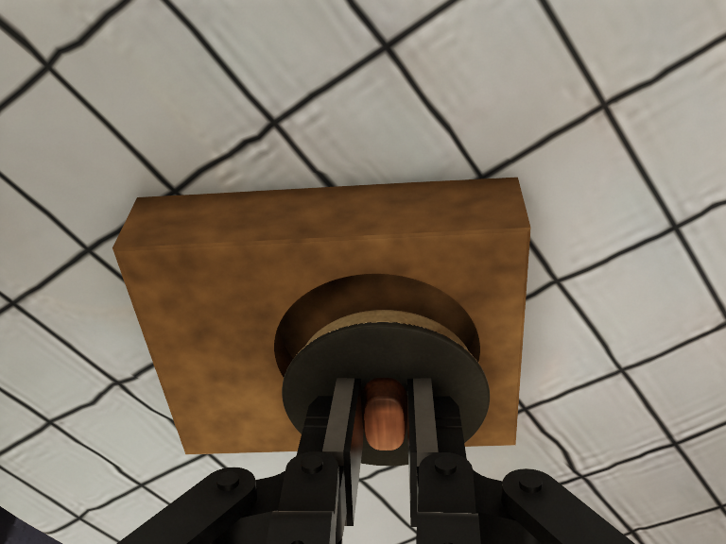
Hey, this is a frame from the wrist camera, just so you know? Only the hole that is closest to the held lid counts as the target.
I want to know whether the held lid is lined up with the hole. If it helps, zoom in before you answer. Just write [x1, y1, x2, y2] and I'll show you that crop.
[240, 170, 600, 530]
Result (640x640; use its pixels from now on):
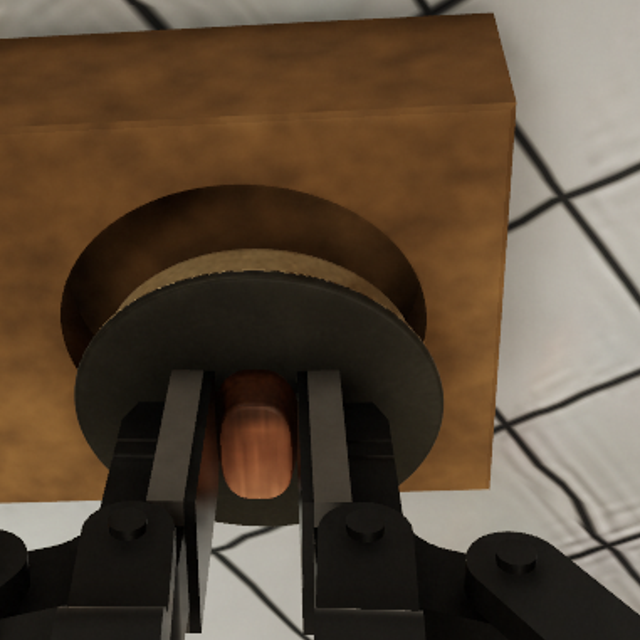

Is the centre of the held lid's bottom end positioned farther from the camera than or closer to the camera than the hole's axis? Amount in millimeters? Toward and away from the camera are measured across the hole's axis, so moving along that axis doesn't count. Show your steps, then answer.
Leading end at (259, 363), hole at (242, 327)
Gap along the axis ≈ 3.1 mm
Pushed straight in, it lands at (259, 349)
Its miss has a component of 21.8 px farther from the camera
Scale that way ≈ 4.2 px/mm
Offset = 21.8 / 4.2 = 5.2 mm
Answer: 5.2 mm farther

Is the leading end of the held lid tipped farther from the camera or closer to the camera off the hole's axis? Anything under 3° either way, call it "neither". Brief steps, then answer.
If it were straight, the held lid would be seen about 46° from end-on
It's seen about 46° from end-on
Its back end leans 46 - 46 = 0°
Answer: neither
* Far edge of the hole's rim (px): (241, 448)
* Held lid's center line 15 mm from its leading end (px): (257, 431)
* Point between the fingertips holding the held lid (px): (255, 445)
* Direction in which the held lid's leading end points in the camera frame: [0.05, -0.62, 0.78]
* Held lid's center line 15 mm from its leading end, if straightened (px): (258, 430)
